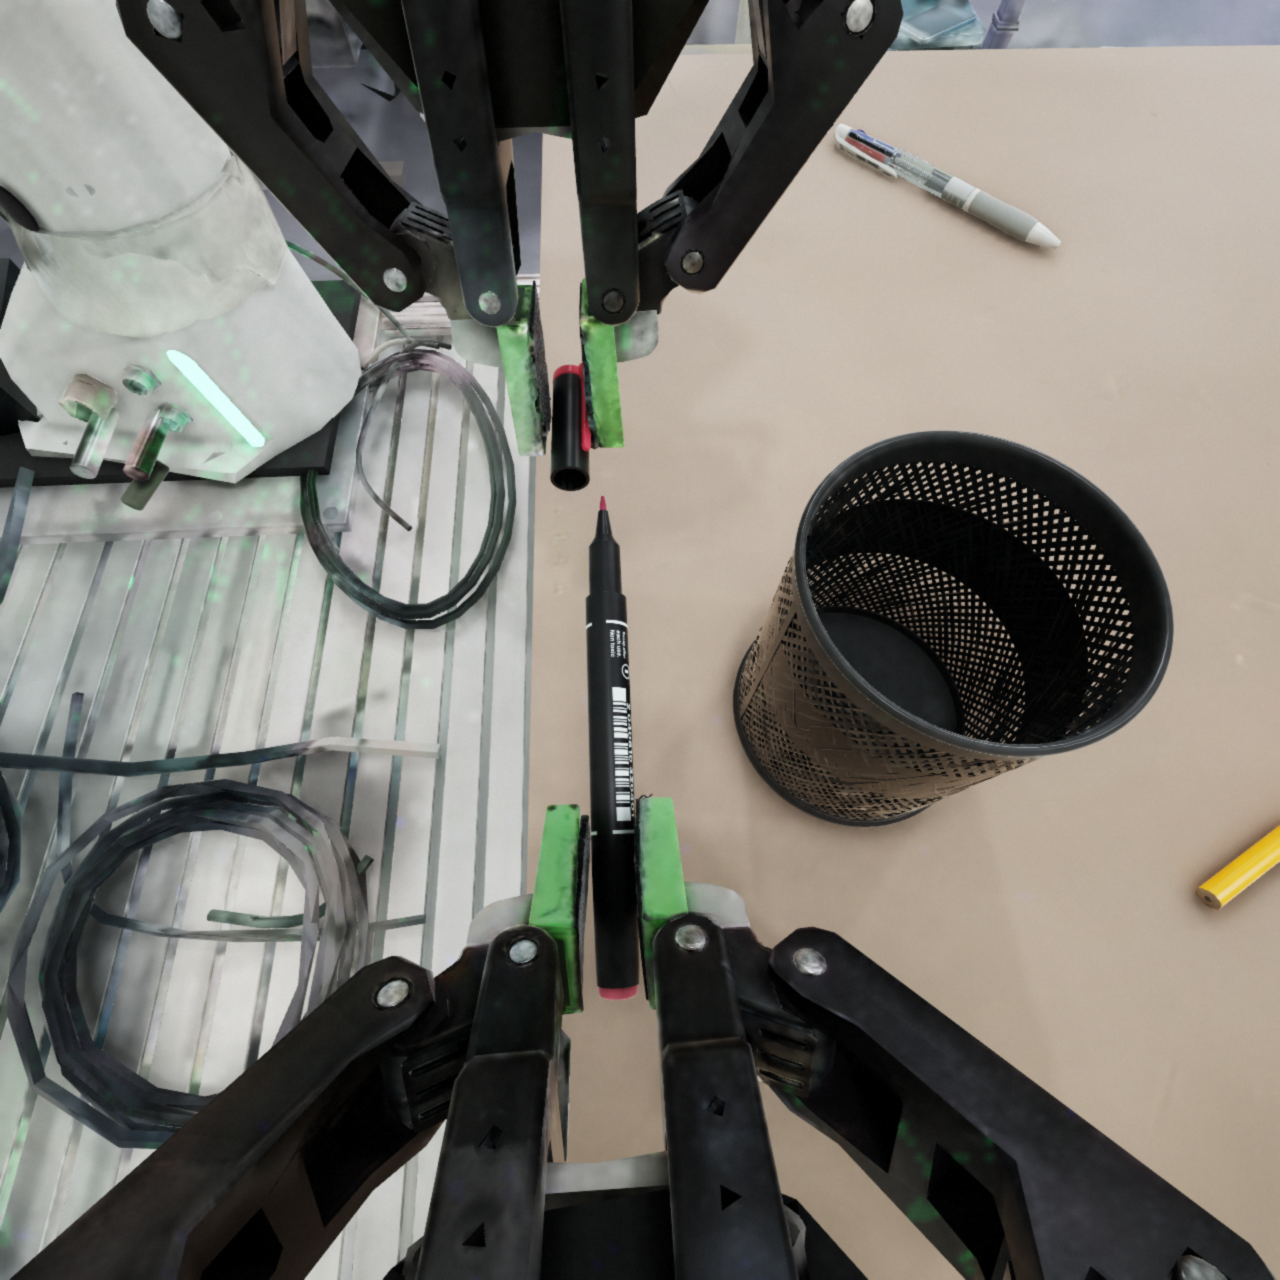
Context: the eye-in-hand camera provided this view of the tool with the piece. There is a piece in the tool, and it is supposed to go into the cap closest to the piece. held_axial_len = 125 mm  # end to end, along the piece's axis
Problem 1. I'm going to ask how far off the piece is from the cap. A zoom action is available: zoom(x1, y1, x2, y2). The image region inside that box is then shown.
zoom(510, 430, 670, 590)
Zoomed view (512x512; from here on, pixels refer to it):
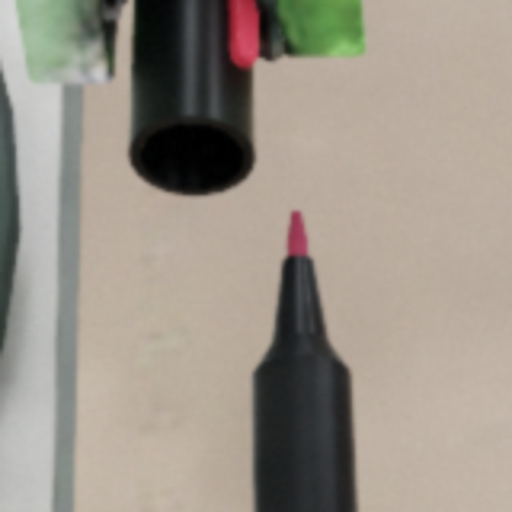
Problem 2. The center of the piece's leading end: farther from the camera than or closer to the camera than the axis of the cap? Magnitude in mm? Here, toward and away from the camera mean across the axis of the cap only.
4 mm farther
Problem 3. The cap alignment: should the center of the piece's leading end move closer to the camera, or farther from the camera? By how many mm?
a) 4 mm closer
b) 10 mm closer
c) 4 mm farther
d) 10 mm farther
a
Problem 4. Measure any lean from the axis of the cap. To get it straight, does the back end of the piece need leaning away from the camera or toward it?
Toward the camera
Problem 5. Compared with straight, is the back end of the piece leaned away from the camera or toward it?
Away from the camera
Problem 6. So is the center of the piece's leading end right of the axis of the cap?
yes
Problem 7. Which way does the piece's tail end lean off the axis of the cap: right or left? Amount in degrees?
1 degree right
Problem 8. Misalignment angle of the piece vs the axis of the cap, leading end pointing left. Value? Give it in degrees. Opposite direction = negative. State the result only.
1
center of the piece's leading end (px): x=296, y=211
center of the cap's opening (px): x=192, y=157
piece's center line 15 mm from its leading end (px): x=301, y=366
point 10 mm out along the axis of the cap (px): x=191, y=254
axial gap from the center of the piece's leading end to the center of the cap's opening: 3 mm
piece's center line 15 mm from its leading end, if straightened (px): x=299, y=357
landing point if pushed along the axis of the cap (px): x=295, y=184
